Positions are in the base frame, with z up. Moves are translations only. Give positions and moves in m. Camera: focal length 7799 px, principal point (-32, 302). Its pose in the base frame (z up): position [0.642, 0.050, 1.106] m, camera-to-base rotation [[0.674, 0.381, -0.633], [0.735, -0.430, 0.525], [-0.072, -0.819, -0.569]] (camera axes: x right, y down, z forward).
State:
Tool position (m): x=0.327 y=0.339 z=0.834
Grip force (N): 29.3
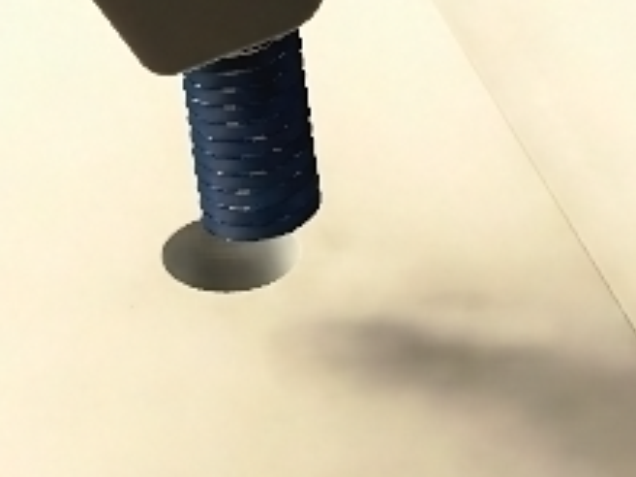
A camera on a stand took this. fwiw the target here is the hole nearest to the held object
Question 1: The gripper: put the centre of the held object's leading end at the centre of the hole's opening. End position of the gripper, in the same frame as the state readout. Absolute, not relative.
x=0.319 y=0.343 z=0.825
